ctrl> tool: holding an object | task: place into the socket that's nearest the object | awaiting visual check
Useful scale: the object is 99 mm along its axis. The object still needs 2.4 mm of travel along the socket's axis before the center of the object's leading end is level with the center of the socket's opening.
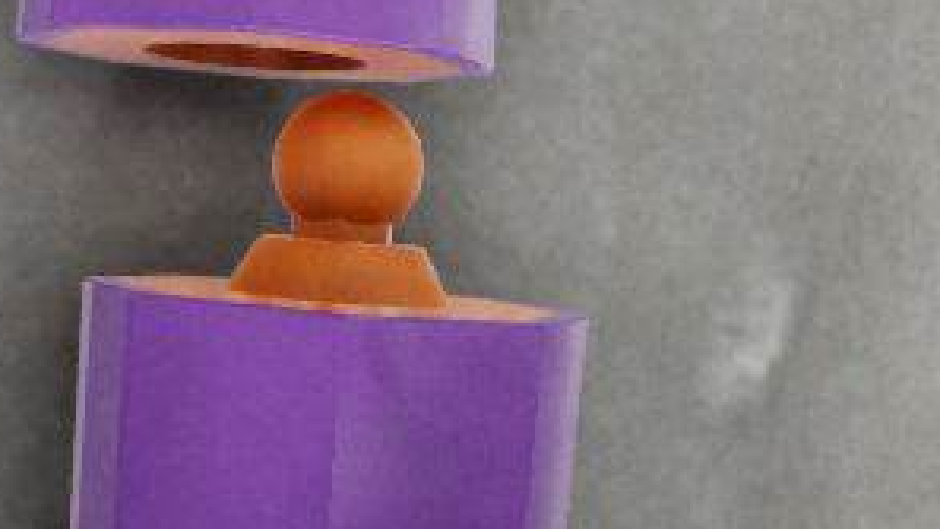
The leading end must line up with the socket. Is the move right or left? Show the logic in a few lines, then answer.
Leading end at (353, 91), socket at (255, 56)
Gap along the axis ≈ 2.4 mm
Pushed straight in, it lands at (356, 58)
Its miss has a component of 100.3 px right
Scale that way ≈ 13.32 px/mm
Offset = 100.3 / 13.32 = 7.5 mm
Answer: left
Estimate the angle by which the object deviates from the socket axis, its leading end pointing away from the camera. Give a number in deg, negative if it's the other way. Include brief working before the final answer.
Leading end at (353, 91)
20 mm back along its center line: (331, 365)
If it were straight, that would be at (334, 365)
The difference has a component of 0.5 px toward the camera
At about 1.75 px/mm, that's 0.5 / 1.75 = 0.3 mm
Its back end leans asin(0.3 / 20) = 1° that way, so its leading end points away from the camera
Answer: +1
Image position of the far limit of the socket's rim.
(258, 65)
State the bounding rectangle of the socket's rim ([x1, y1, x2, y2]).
[147, 42, 362, 68]
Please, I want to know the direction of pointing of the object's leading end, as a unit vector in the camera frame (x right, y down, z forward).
[0.08, -0.99, 0.08]
